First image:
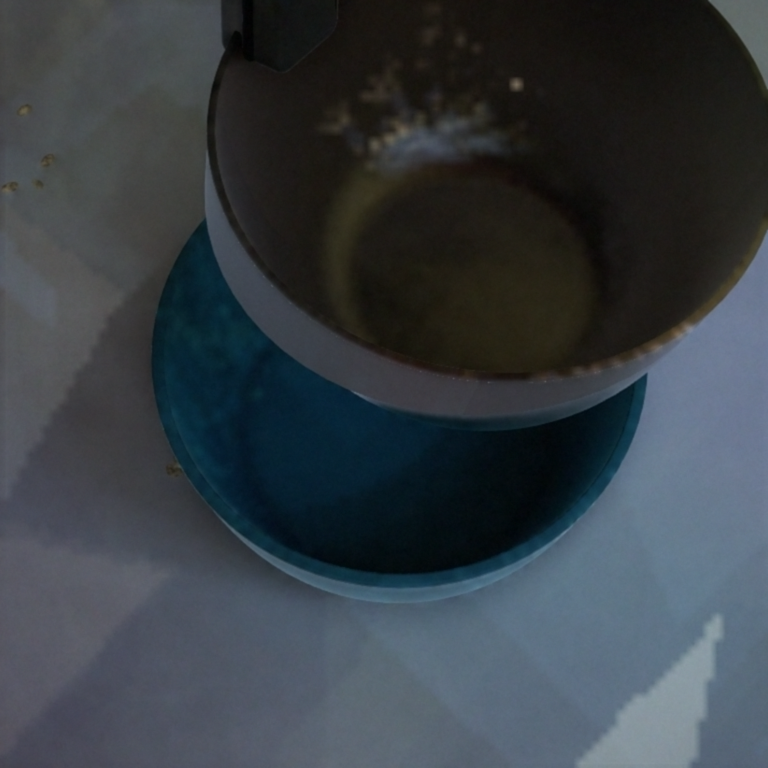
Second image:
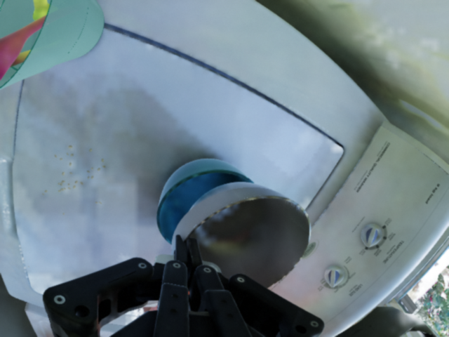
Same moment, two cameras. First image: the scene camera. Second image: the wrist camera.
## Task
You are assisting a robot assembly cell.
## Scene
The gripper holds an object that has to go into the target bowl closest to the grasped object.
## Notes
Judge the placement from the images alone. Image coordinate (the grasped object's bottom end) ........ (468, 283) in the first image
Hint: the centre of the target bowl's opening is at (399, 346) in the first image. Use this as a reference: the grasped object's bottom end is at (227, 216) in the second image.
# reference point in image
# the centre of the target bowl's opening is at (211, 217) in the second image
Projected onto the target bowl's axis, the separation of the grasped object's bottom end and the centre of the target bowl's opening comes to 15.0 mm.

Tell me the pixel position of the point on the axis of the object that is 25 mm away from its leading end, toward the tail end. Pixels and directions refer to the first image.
(478, 223)

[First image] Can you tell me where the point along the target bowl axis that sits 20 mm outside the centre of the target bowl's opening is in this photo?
(400, 311)

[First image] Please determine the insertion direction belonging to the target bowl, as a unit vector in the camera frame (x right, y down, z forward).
[0.00, 0.39, 0.92]

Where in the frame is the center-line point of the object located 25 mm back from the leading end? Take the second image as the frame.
(235, 231)

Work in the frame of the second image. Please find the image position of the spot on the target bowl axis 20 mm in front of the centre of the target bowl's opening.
(216, 230)

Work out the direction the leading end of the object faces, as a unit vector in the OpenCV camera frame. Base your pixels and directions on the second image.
[-0.27, -0.39, 0.88]

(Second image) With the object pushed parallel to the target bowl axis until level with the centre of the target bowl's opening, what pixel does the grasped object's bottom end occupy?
(223, 206)

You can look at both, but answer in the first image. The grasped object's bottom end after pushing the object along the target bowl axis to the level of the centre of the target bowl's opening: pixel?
(466, 310)

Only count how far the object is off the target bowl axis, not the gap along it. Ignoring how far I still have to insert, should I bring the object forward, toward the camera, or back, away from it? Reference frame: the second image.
I should bring it back.

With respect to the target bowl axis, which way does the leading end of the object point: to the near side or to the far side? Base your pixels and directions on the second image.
Far side

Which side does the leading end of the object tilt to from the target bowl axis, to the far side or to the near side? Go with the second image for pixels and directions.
Far side

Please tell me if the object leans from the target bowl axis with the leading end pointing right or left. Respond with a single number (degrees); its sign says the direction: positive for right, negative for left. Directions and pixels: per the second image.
-3

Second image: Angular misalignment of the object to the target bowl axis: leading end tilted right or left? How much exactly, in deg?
3 degrees left

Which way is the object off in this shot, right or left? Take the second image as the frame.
It's off to the right.

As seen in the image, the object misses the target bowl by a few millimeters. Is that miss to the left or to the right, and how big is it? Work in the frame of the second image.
To the right, 16 mm

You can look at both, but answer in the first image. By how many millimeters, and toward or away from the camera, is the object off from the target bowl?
10 mm away from the camera.

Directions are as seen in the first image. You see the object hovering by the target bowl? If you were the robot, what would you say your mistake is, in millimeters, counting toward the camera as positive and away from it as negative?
-10 mm
